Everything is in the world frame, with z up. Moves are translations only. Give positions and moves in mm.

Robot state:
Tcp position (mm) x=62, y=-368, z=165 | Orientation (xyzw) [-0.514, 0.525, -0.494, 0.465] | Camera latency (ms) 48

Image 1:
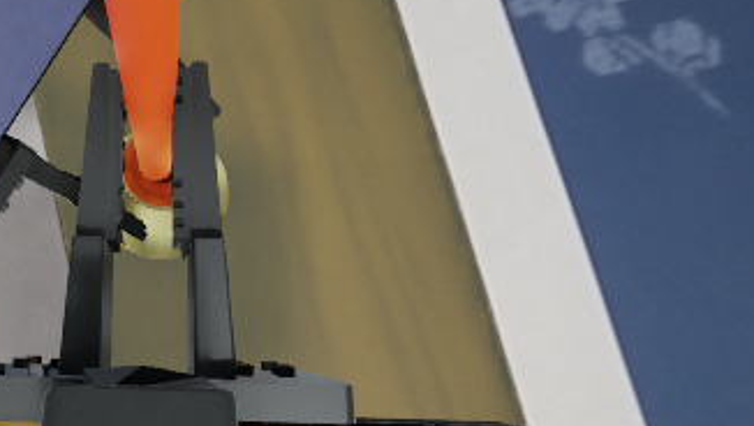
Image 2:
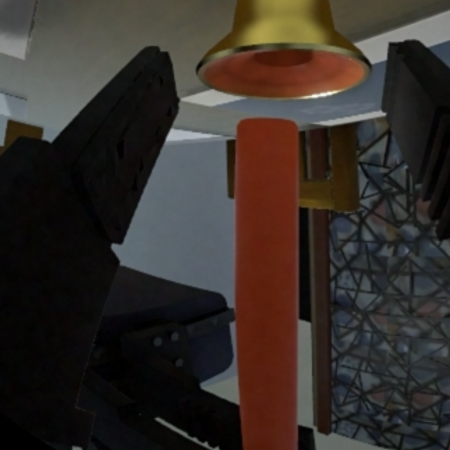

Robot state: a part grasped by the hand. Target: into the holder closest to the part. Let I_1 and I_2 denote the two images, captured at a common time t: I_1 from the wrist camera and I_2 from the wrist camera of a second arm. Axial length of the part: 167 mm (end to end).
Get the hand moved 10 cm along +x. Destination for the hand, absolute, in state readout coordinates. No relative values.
x=162, y=-368, z=165
